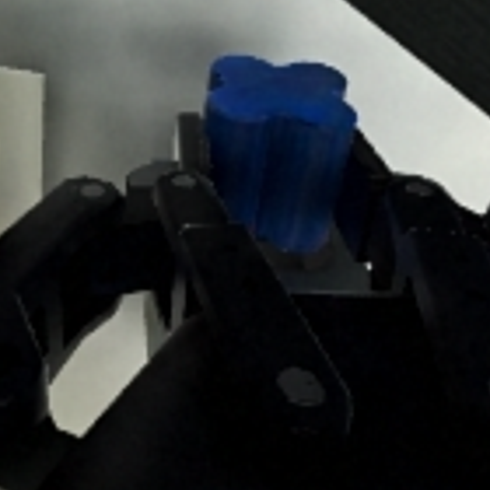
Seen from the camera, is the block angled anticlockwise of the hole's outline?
No
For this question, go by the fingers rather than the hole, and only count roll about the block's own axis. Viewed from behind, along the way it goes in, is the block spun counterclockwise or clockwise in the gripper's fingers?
clockwise
